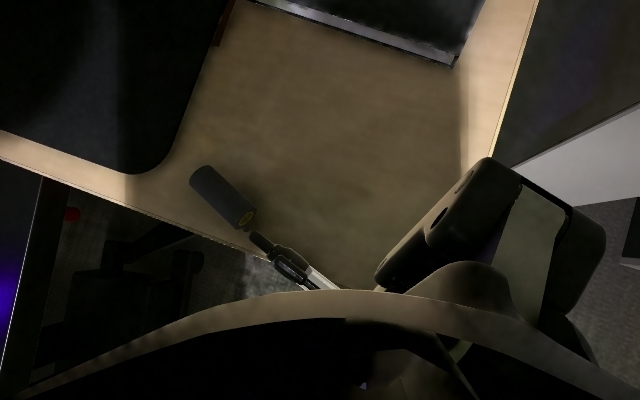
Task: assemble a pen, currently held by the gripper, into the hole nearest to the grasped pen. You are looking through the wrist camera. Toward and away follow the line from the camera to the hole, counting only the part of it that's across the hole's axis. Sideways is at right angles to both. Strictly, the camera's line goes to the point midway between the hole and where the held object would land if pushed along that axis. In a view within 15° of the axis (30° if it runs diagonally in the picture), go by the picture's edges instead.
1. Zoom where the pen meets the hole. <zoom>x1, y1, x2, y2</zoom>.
<zoom>200, 200, 310, 310</zoom>
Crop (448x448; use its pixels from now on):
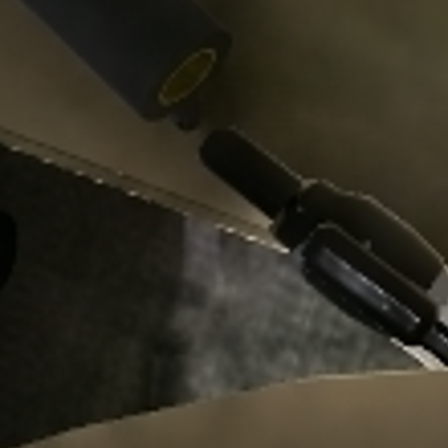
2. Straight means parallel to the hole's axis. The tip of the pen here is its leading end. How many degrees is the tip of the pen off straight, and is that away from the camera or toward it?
6°, toward the camera
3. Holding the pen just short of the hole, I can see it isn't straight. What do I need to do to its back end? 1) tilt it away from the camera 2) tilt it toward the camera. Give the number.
2
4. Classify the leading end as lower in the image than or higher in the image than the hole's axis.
Lower
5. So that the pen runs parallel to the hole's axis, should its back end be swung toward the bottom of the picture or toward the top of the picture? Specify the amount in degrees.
6 deg down
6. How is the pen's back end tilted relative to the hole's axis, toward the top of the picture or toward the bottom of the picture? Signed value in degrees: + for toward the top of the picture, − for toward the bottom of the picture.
6
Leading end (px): [208, 138]
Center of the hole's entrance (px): [187, 76]
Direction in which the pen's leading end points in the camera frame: [-0.80, -0.59, 0.08]
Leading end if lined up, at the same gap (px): [234, 120]
